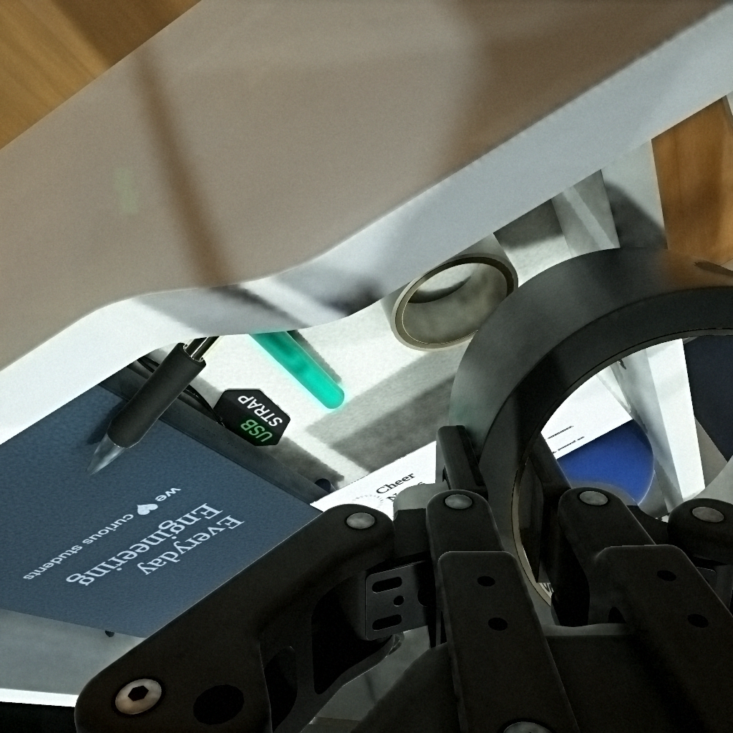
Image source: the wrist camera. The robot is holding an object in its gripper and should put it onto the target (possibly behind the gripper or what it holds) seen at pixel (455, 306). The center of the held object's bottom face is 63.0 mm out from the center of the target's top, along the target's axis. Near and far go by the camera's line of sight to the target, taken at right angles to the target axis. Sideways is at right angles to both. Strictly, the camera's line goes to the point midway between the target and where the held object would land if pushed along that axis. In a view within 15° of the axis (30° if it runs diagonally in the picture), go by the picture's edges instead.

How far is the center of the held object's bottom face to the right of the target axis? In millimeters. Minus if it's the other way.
27
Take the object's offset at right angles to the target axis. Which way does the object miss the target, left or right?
right
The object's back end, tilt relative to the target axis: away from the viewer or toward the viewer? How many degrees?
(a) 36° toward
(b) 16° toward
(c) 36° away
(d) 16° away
a
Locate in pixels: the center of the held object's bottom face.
(615, 412)
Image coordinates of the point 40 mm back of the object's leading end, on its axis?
(674, 481)
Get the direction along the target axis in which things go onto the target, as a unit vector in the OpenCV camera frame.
[-0.29, -0.75, 0.59]
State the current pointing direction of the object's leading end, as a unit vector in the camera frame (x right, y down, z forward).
[0.00, -0.34, 0.94]
